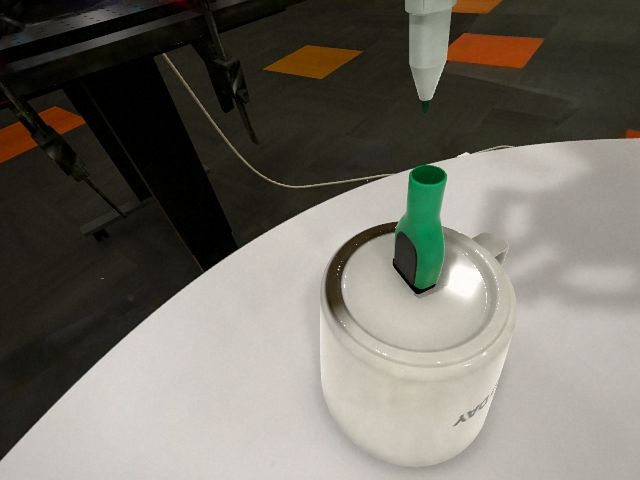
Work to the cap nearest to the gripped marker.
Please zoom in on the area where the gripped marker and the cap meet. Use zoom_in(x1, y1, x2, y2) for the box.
zoom_in(280, 20, 510, 250)
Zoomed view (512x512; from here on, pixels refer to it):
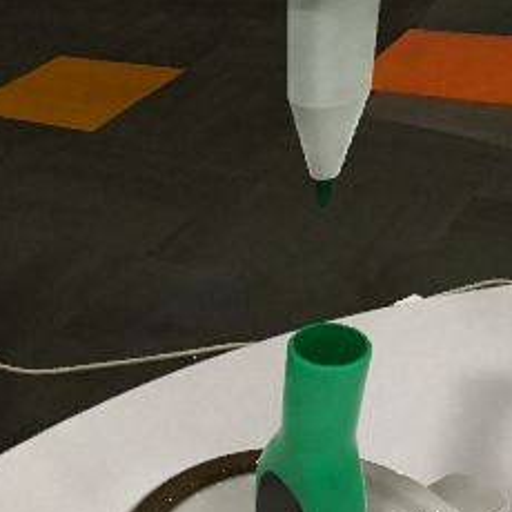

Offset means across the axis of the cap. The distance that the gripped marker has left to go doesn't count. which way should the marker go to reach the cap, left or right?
right

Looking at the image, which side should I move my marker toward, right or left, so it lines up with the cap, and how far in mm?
Right, 2.8 mm

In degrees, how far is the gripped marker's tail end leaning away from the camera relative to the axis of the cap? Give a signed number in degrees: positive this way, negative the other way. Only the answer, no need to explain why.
-4

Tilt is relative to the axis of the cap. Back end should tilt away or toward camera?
away

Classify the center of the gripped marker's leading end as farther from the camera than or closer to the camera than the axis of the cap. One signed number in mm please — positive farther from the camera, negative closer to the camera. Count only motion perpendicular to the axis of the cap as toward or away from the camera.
+2.2

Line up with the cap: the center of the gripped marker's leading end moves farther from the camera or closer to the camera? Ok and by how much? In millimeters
closer, 2.2 mm

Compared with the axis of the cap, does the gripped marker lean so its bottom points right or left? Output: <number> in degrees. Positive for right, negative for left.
+3

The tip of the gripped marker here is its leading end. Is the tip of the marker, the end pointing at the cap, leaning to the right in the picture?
Yes

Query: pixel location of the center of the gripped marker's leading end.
x=322, y=214

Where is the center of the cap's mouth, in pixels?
x=329, y=344

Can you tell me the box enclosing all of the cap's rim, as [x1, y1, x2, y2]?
[293, 324, 366, 365]

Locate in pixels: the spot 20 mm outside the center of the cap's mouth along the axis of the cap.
x=350, y=197

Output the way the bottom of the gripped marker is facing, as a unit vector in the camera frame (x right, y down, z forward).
[0.19, 0.65, 0.74]

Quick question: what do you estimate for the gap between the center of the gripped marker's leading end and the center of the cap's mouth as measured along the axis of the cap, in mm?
16.8 mm

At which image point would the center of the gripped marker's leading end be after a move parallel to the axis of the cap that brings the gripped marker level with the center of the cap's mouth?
x=309, y=333

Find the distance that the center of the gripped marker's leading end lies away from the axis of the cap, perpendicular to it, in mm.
3.5 mm

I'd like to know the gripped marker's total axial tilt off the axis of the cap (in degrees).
5°
